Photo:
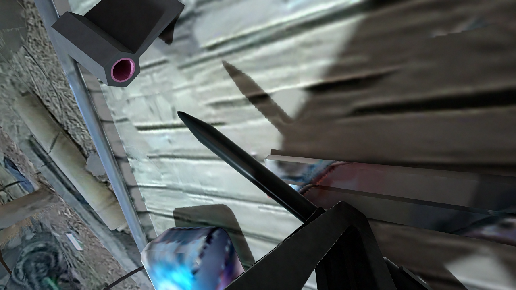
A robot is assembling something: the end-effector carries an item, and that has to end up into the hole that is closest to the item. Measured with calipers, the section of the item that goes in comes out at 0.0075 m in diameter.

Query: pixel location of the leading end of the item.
(176, 110)
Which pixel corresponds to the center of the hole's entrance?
(123, 70)
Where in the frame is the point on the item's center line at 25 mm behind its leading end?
(229, 151)
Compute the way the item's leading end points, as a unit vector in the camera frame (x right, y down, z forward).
[-0.79, -0.61, 0.08]
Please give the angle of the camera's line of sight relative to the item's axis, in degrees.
68°
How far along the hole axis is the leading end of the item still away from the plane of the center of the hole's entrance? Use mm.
30 mm
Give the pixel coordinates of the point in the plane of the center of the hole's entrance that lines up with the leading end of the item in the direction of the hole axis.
(124, 70)
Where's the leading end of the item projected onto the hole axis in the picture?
(175, 110)
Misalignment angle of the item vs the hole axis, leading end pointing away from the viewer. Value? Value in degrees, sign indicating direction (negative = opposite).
-10
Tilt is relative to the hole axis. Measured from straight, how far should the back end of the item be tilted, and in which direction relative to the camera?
10°, toward the camera
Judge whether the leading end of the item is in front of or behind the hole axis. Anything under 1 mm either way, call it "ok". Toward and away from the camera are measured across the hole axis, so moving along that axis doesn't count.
ok
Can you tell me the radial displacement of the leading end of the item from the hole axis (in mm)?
0 mm
